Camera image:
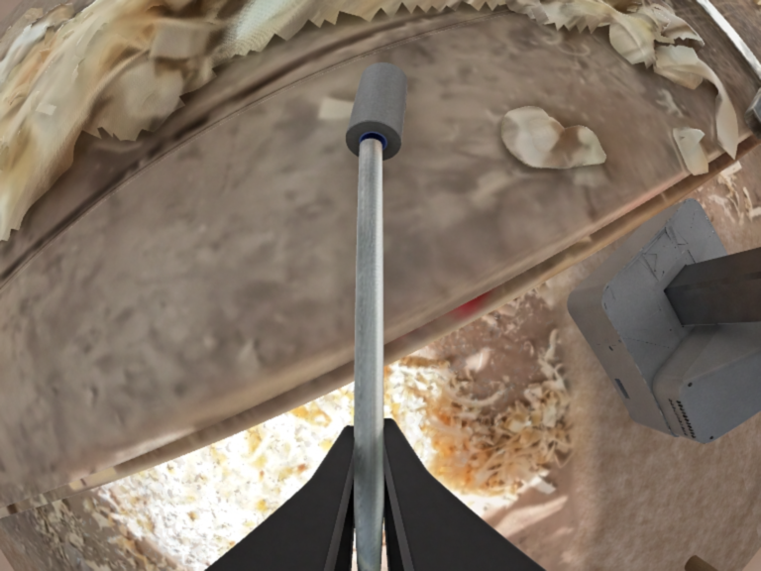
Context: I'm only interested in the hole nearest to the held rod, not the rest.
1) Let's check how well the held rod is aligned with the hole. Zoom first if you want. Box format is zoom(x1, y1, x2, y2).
zoom(310, 100, 420, 210)
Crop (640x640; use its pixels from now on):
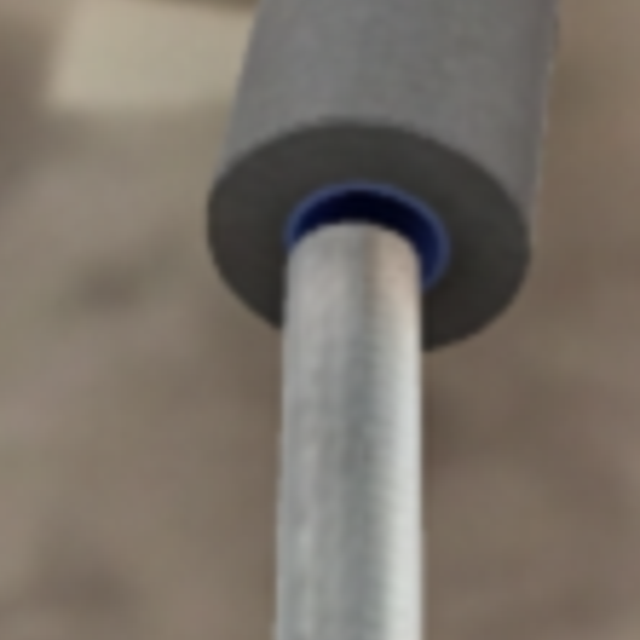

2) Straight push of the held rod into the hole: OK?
Not yet. Swing the held rod's back end 6.5° left and 2.4° toward the camera, pivoting on its leading end. Move the held rod 1 mm right. Then guide it straight in.
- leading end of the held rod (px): (353, 258)
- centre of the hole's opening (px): (367, 245)
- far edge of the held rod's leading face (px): (345, 301)
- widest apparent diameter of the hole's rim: 146 px
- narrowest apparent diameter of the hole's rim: 105 px
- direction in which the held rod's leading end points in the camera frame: [0.00, -0.93, 0.37]
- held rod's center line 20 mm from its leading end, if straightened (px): (312, 491)
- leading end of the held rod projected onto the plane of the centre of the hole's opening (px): (356, 240)
